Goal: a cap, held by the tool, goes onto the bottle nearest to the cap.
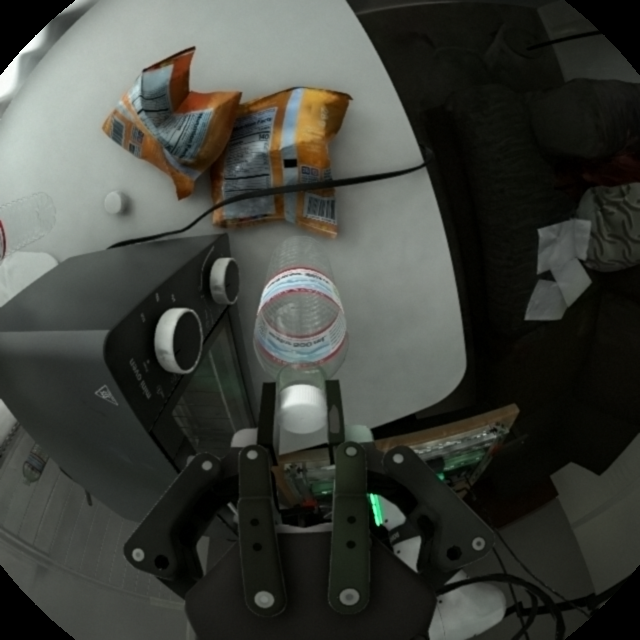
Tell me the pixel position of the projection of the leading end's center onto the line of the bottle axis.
[302, 398]
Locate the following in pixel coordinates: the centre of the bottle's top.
[301, 380]
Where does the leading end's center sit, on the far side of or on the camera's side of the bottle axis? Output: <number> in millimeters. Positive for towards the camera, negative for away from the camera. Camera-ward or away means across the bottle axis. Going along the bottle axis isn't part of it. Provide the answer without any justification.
-3.4
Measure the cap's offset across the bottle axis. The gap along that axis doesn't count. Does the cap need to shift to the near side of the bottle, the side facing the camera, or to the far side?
near
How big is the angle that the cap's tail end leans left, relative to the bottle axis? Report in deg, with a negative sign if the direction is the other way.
+0.7
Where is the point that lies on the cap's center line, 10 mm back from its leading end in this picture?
[302, 417]
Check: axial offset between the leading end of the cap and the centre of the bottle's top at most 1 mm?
No
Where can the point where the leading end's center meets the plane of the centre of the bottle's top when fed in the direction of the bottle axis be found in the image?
[301, 385]
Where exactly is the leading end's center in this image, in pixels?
[302, 402]
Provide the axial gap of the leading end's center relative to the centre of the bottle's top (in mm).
12.9 mm
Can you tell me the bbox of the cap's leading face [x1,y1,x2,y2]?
[276, 384, 328, 418]
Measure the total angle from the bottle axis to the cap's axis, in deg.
0.8°
